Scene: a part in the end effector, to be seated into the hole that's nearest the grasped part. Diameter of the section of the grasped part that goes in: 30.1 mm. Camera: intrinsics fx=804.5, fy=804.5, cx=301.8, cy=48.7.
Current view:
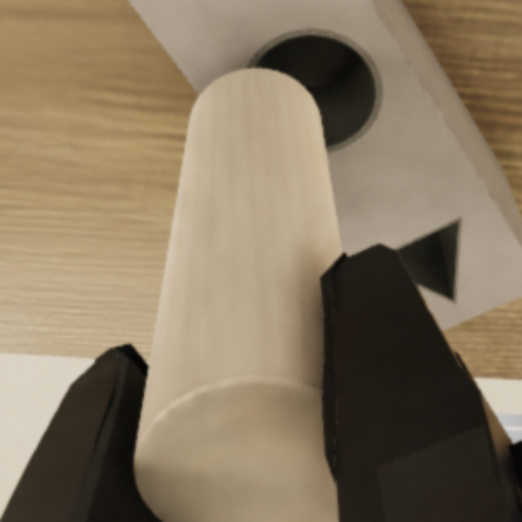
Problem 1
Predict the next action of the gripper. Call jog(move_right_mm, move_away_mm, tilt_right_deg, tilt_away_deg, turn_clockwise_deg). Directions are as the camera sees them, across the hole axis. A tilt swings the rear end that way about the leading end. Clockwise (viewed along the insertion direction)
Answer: jog(12.5, -2.6, -4, 2, 0)

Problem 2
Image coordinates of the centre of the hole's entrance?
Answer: (311, 93)

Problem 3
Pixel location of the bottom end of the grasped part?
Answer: (255, 126)

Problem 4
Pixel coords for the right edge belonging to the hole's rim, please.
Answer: (375, 98)

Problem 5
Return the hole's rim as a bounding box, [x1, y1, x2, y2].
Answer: [248, 35, 375, 148]

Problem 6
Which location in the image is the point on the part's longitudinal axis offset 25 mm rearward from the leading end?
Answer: (256, 187)

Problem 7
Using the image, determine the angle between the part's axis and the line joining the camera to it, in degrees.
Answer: 28.6

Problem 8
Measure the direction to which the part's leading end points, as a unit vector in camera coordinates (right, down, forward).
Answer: [-0.06, -0.39, 0.92]

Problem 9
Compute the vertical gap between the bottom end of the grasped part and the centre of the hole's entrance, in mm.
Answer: 13.0

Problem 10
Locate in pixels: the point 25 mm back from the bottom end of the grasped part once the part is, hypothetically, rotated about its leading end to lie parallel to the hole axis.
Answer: (246, 190)

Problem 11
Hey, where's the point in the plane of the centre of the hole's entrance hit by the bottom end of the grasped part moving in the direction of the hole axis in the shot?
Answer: (259, 99)

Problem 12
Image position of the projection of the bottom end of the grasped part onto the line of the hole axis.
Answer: (311, 120)
